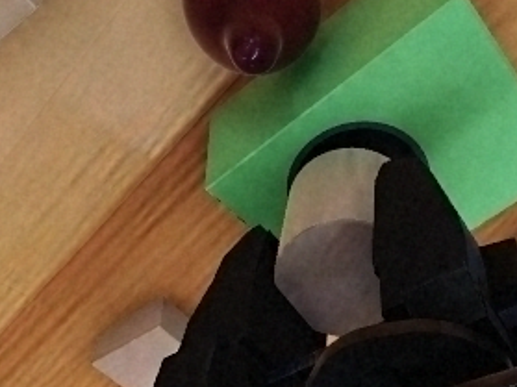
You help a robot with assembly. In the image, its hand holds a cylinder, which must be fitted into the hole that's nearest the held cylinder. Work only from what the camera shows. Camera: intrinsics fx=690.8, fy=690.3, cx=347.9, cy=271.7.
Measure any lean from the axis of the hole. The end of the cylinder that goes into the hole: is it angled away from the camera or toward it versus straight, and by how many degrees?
Away from the camera, 6°
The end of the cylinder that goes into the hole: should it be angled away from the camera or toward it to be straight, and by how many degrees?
Toward the camera, 6°
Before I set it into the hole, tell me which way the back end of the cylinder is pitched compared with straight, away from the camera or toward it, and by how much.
Toward the camera by 6°
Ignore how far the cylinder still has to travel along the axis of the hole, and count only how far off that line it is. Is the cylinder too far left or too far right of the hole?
left
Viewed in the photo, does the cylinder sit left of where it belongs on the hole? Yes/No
Yes
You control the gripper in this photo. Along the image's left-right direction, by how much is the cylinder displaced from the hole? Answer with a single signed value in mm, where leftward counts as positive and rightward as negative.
+2.4 mm
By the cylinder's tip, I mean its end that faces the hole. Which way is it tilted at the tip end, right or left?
right
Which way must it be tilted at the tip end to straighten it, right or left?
left
